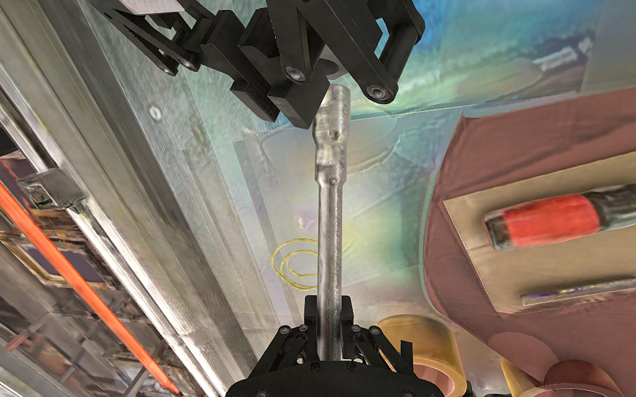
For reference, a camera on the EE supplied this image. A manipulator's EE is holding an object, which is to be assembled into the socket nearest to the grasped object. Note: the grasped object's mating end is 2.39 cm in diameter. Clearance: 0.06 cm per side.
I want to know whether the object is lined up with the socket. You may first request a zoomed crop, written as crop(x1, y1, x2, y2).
crop(210, 0, 440, 230)
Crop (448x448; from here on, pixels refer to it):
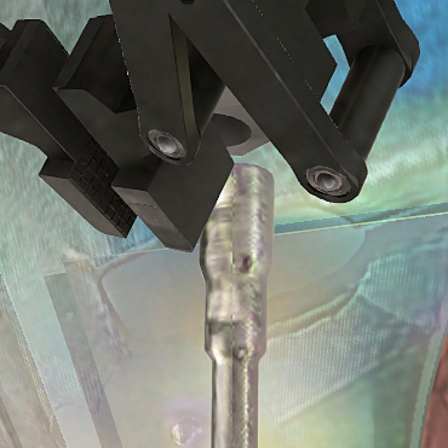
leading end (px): [237, 179]
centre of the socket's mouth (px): [213, 131]
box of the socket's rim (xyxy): [174, 112, 251, 147]
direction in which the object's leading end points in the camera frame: [0.01, -1.00, 0.06]
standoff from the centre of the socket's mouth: 15.6 mm
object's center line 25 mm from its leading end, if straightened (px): [231, 257]
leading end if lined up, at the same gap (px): [209, 179]
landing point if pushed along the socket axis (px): [240, 130]
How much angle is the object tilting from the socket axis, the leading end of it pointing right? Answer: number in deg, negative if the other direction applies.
-3
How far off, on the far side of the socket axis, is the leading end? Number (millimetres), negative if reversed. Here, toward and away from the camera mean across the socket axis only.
-2.2
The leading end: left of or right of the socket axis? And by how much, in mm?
8.9 mm right
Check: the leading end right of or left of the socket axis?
right
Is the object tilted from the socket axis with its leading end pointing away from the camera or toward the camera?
away
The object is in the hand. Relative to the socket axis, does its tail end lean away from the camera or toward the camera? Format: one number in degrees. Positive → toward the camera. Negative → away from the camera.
7
